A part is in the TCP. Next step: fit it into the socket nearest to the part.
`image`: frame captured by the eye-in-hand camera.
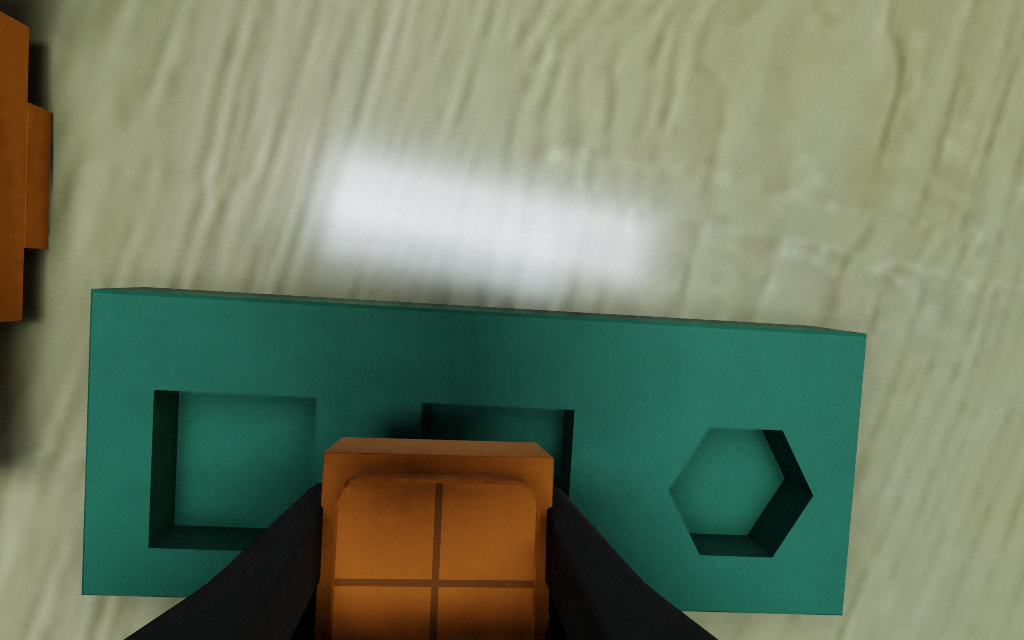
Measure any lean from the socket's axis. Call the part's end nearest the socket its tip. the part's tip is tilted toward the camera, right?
no
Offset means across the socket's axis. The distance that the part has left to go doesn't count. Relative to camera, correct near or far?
Far
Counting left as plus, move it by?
-11.1 mm
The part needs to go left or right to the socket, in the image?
Right
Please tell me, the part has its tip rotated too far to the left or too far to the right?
Too far to the left.
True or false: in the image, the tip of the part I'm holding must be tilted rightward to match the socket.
True
